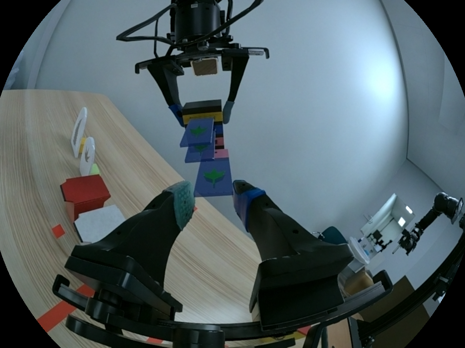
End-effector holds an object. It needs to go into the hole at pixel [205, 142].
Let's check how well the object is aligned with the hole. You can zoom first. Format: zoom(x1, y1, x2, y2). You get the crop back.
zoom(150, 100, 290, 240)
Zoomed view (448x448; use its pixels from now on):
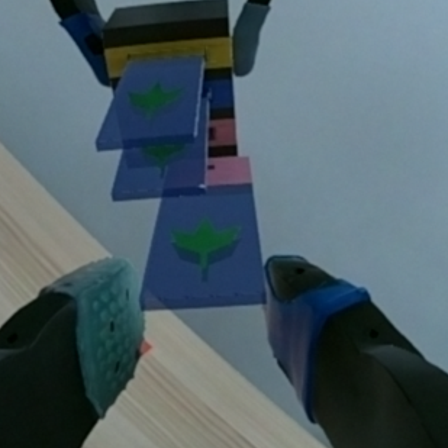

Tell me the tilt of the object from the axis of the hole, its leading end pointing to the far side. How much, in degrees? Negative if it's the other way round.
+11

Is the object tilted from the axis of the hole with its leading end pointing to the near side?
no

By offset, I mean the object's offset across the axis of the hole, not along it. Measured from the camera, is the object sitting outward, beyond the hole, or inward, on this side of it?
Inward

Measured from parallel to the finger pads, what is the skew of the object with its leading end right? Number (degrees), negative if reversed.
-1

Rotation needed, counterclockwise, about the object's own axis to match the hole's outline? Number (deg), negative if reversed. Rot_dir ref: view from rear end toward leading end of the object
0
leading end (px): [209, 162]
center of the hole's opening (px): [178, 135]
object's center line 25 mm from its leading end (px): [207, 195]
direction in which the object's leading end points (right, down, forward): [-0.07, -0.49, 0.87]
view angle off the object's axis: 21°
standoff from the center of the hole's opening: 30 mm
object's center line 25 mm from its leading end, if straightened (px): [207, 209]
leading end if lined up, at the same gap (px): [172, 179]
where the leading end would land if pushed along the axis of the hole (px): [211, 120]
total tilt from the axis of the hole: 11°
